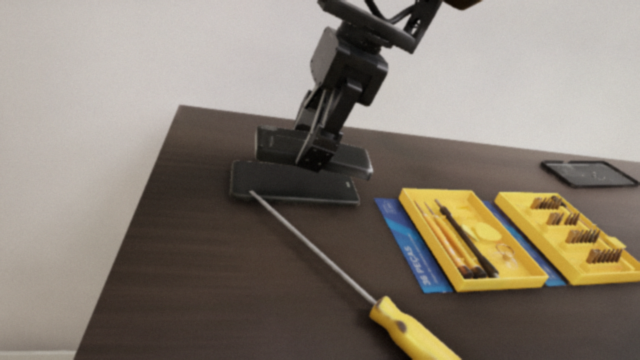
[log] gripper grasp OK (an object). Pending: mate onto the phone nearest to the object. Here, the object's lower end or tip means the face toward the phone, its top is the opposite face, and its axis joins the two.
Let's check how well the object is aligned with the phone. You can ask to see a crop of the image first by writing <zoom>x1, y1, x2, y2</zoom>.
<zoom>190, 30, 470, 310</zoom>
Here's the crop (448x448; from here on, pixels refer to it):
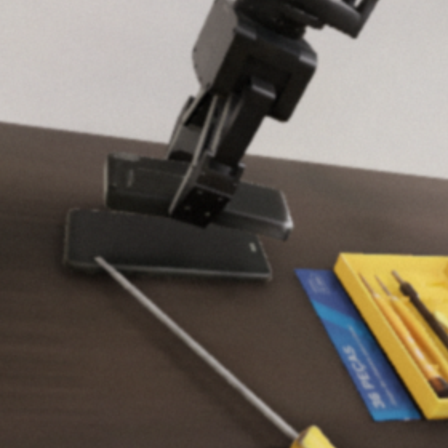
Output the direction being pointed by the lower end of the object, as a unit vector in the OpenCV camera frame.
[-0.24, 0.82, 0.52]
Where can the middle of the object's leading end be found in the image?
[194, 203]
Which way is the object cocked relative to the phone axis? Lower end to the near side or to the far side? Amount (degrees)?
1.2 deg to the near side
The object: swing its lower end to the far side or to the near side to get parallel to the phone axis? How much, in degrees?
1.2 deg to the far side
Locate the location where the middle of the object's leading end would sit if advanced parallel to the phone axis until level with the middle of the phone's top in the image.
[185, 244]
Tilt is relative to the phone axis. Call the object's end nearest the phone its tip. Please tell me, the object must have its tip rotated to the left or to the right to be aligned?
To the right.
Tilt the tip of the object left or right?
Right
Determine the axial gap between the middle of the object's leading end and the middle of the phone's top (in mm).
35.8
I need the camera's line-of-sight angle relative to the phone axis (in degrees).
56.4
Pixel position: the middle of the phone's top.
[168, 240]
